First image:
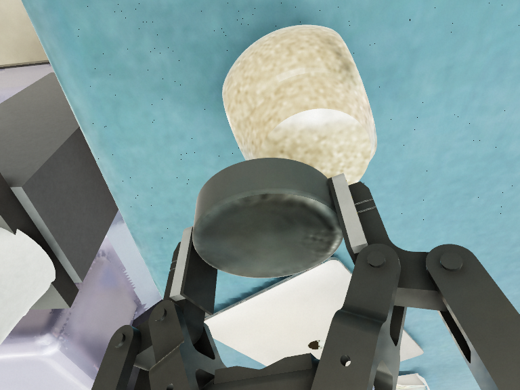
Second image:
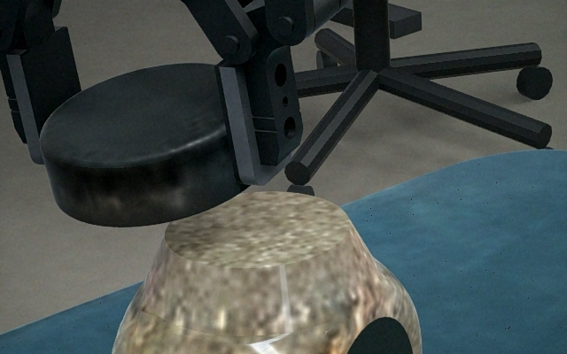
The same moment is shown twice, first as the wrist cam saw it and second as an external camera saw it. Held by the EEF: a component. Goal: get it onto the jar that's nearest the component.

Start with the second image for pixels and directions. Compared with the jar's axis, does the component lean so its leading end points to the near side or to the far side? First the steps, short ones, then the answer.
If it were straight, the component would be seen about 68° from end-on
It's seen about 63° from end-on
Its back end leans 68 - 63 = 5° to the near side, so its leading end points to the far side
Final answer: Far side
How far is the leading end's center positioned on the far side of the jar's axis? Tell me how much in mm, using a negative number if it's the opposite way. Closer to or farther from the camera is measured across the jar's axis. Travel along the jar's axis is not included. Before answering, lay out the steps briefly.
The second image: leading end at (163, 169), jar at (257, 228)
The first image: leading end at (266, 209), jar at (314, 162)
Let g be the gap along the axis, d the offset away from the second image's camera, and s the offset to the right in the second image
s ≈ -25.8 mm
In the second image it looks 19.3 mm out along the axis: 0.91 g + 0.41 d + 0.01 s = 19.3
In the first image it looks 14.2 mm out along the axis: 0.57 g - 0.64 d - 0.51 s = 14.2
Solving: g = 15.9 mm, d = 12.5 mm
Final answer: +12.5
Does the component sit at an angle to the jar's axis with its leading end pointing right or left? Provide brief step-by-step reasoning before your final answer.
Leading end at (163, 169)
10 mm back along its center line: (155, 139)
If it were straight, that would be at (160, 137)
The difference has a component of 4.4 px left
At about 3.44 px/mm, that's 4.4 / 3.44 = 1.3 mm
Its back end leans asin(1.3 / 10) = 7° that way, so its leading end points right
Final answer: Right
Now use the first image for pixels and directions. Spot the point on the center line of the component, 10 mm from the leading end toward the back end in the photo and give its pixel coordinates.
(267, 227)
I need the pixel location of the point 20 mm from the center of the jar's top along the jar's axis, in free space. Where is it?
(322, 187)
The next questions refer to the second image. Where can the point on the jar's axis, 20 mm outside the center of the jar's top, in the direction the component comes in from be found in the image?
(252, 164)
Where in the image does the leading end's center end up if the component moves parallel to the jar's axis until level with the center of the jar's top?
(167, 218)
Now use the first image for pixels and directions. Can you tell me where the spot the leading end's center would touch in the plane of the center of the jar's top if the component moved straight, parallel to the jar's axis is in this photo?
(264, 189)
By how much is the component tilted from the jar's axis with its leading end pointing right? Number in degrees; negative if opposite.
+1
